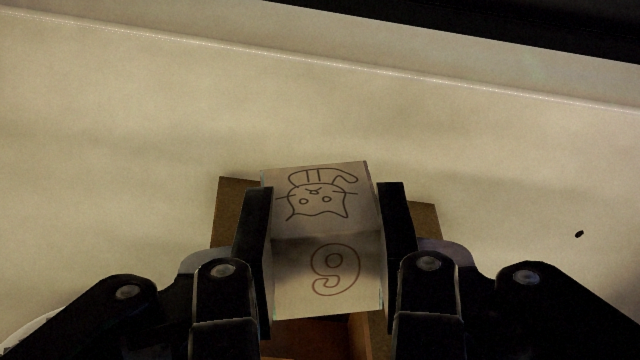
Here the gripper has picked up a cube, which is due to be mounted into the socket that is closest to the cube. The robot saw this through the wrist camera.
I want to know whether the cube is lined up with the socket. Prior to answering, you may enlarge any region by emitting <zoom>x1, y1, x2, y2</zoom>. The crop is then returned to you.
<zoom>190, 120, 430, 360</zoom>
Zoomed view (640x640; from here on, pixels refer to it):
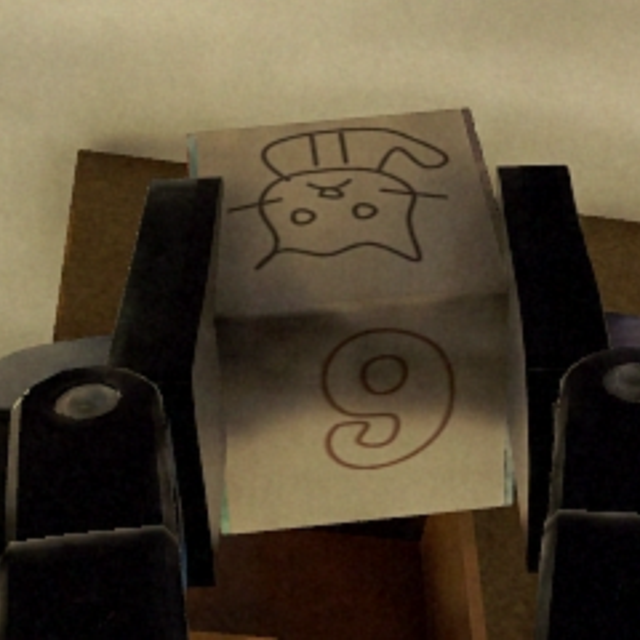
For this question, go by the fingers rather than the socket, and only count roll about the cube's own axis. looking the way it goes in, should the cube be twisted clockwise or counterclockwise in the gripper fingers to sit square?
clockwise
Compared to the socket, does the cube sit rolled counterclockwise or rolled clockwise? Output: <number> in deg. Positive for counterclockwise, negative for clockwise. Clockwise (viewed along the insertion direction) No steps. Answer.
4
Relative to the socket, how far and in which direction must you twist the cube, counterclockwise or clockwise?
Twist it 4° clockwise.
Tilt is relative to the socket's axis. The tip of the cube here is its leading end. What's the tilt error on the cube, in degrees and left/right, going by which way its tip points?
13° right
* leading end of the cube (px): [351, 420]
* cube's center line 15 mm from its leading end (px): [347, 315]
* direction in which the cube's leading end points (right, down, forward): [0.03, 0.80, 0.60]
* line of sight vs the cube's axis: 45 deg
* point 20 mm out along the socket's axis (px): [360, 406]
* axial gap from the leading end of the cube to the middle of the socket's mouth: 18 mm
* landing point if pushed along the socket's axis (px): [321, 530]
